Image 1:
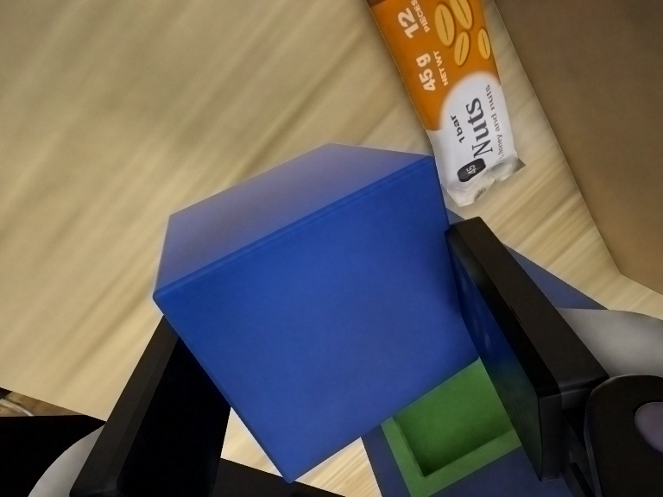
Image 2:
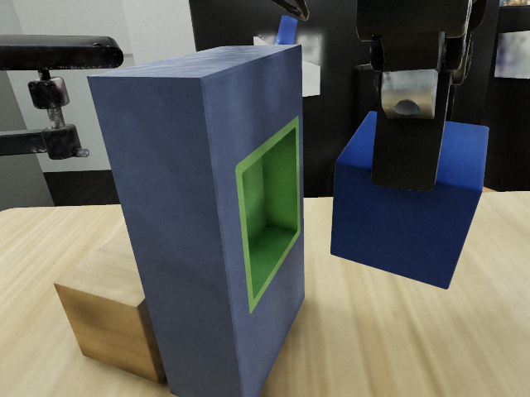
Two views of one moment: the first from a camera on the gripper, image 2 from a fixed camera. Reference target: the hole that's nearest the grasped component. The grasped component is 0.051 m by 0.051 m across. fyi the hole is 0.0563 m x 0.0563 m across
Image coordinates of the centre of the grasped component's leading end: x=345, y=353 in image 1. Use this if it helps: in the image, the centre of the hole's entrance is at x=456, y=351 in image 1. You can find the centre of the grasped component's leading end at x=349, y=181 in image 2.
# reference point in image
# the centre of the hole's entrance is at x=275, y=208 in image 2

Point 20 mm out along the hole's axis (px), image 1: x=441, y=310
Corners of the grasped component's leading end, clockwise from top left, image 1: x=250, y=348, x=378, y=276, x=482, y=359, x=288, y=487
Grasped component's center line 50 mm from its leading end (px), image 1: x=273, y=195
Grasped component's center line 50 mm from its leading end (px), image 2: x=466, y=206
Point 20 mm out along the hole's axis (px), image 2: x=320, y=214
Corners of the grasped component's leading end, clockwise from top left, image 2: x=369, y=109, x=360, y=195, x=329, y=255, x=334, y=161
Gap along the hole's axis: 25 mm
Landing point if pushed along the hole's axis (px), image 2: x=298, y=175
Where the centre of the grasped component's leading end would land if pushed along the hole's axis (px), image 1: x=375, y=402
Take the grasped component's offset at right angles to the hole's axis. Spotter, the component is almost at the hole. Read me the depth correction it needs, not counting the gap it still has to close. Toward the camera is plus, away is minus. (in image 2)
+26 mm
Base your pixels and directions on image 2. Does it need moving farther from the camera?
No.
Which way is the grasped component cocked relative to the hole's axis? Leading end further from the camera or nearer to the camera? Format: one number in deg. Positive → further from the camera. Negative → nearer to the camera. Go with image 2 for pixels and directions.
2
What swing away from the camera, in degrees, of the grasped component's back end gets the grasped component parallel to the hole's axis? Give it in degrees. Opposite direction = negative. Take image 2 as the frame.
2
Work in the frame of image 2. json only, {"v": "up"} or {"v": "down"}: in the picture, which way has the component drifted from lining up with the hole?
{"v": "up"}
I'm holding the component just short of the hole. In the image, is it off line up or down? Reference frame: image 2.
up
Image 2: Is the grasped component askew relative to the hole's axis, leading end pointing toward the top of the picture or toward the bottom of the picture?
Up
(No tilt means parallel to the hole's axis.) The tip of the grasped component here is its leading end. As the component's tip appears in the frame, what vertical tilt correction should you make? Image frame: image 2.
Tip tilted down
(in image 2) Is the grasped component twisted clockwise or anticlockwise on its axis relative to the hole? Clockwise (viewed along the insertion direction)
Anticlockwise
